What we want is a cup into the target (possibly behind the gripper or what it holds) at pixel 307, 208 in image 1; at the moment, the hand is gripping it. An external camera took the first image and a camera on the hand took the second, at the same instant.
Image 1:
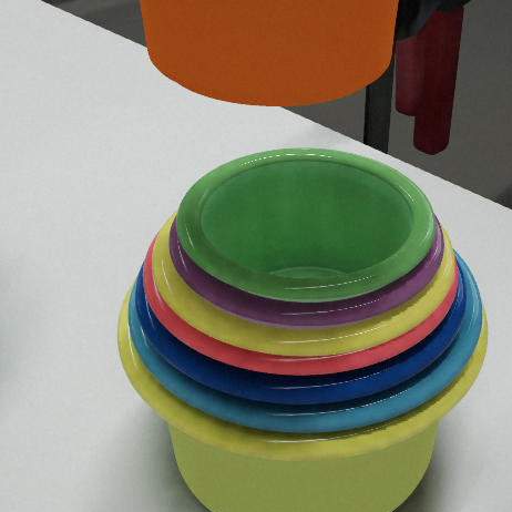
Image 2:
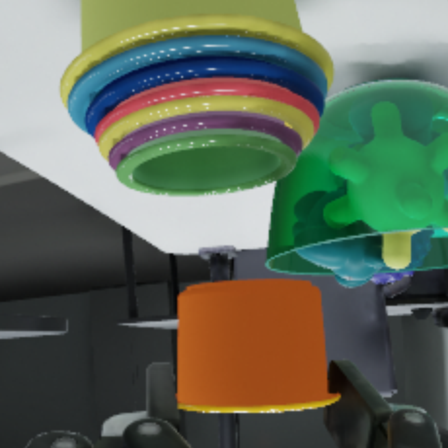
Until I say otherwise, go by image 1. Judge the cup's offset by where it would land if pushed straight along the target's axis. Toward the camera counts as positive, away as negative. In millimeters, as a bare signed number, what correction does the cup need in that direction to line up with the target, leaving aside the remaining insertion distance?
-6.4
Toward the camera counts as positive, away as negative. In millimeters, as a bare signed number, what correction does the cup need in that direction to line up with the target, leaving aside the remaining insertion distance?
-6.4
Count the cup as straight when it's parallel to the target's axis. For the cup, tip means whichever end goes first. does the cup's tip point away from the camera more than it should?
no
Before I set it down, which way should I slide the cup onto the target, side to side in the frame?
Right
